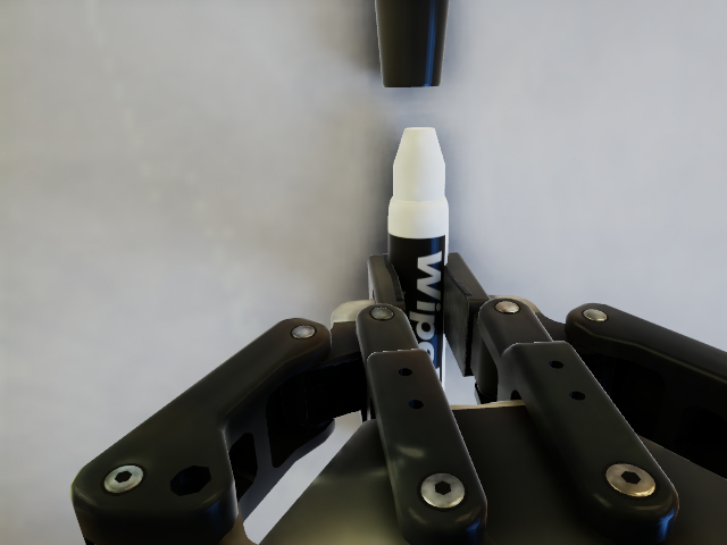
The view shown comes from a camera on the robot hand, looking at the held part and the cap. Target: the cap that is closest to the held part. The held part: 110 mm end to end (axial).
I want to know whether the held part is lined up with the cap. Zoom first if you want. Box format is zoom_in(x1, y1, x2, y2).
zoom_in(310, 0, 570, 260)
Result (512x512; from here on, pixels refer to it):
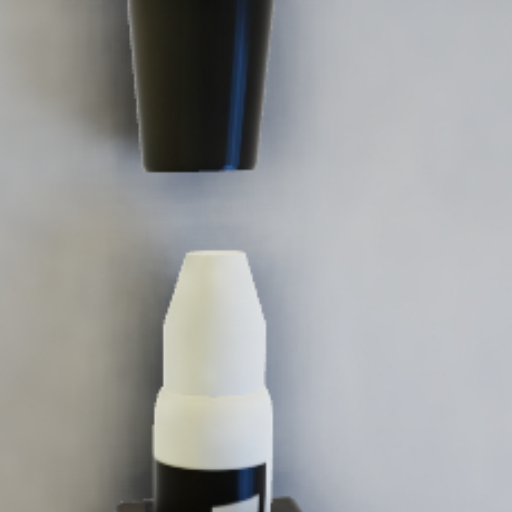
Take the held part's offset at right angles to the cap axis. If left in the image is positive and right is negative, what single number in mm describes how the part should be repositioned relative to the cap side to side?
+2.3 mm
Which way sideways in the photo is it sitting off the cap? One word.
right
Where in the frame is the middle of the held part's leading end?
[215, 252]
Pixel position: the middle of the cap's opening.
[199, 167]
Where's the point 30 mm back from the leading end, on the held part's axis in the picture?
[211, 463]
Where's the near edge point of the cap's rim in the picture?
[199, 169]
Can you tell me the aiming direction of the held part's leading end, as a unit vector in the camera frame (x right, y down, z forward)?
[-0.02, -0.95, -0.32]
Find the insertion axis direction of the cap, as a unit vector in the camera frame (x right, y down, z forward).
[-0.02, -0.94, -0.35]
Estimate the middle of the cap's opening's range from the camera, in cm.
15.2 cm
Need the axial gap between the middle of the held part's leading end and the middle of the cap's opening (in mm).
11.2 mm
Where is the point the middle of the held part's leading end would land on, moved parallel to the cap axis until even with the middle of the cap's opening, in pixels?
[216, 167]
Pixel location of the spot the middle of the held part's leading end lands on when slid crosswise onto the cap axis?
[198, 253]
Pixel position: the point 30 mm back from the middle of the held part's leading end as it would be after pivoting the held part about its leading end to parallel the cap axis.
[212, 462]
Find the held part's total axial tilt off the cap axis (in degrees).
2°
